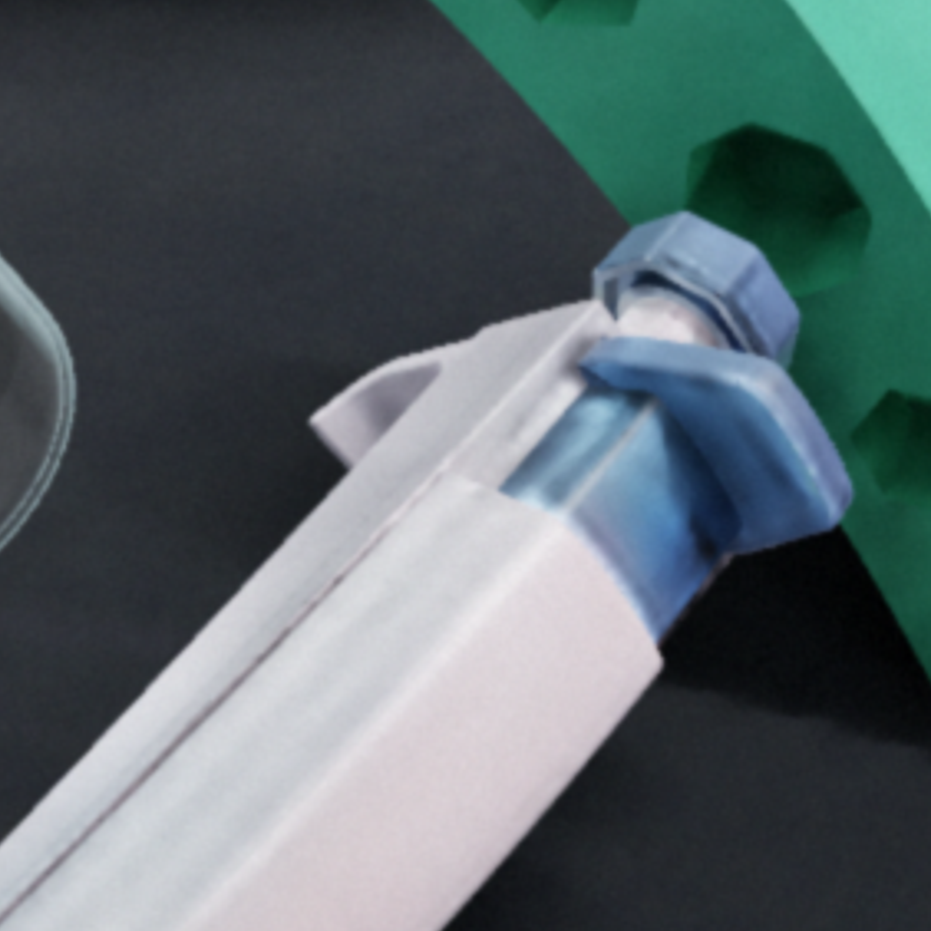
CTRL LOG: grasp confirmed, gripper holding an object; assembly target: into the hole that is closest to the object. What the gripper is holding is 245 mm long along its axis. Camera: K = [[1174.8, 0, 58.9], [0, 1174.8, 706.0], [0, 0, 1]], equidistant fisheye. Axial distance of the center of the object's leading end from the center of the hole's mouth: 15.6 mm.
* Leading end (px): [715, 292]
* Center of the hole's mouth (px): [775, 213]
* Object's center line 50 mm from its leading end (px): [367, 707]
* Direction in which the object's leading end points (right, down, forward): [0.69, -0.73, 0.03]
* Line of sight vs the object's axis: 52 degrees
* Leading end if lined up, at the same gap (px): [731, 307]
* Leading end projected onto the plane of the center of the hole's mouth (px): [760, 199]

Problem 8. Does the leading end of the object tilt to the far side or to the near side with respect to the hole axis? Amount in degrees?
Near side, 8 degrees

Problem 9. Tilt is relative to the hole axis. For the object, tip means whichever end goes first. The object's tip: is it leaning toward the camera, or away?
toward

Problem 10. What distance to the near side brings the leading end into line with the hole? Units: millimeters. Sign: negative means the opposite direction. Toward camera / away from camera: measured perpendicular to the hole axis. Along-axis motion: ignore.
-0.6

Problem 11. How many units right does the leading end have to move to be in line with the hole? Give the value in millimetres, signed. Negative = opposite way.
1.9

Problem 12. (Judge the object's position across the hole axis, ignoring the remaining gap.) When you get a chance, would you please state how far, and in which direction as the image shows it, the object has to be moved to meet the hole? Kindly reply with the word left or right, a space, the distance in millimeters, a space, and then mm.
right 1.9 mm

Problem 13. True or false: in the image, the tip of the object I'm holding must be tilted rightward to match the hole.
False

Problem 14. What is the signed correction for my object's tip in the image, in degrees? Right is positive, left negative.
-9°
